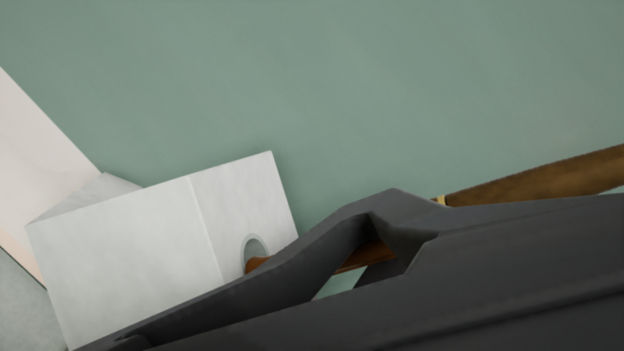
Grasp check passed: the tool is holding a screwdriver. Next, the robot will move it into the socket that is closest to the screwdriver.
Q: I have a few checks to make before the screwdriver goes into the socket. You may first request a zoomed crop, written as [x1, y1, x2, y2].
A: [170, 101, 420, 351]
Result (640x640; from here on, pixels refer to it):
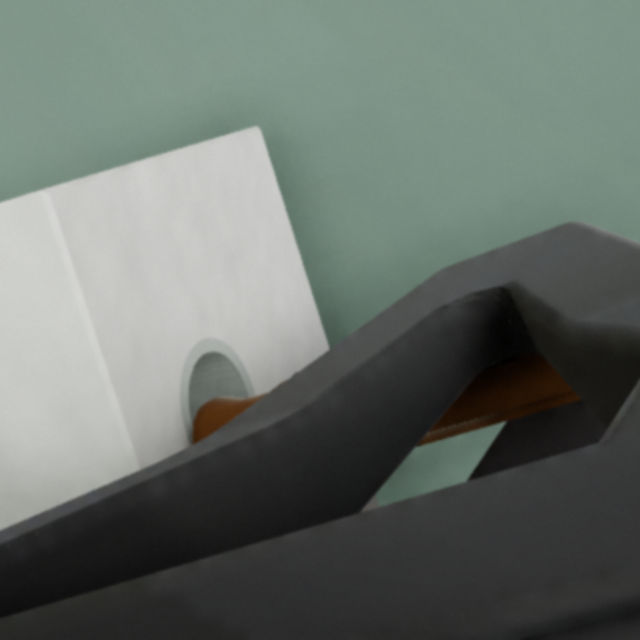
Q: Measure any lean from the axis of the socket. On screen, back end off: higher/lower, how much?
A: Higher, 5°
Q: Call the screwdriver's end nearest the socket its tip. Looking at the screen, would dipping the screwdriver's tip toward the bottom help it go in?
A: No
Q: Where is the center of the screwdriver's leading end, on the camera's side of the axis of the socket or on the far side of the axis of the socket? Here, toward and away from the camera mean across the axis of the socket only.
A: Camera's side
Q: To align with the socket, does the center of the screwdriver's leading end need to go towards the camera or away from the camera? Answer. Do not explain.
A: Away
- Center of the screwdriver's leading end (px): [219, 450]
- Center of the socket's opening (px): [221, 407]
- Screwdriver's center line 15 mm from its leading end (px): [356, 407]
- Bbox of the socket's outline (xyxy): [188, 351, 251, 465]
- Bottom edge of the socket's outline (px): [231, 465]
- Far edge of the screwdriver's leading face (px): [244, 444]
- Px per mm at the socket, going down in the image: 10.3
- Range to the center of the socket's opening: 11.8 cm
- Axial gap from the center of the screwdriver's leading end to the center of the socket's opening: 1.4 mm
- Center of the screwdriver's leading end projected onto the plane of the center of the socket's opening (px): [206, 452]
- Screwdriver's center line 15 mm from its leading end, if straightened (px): [360, 423]
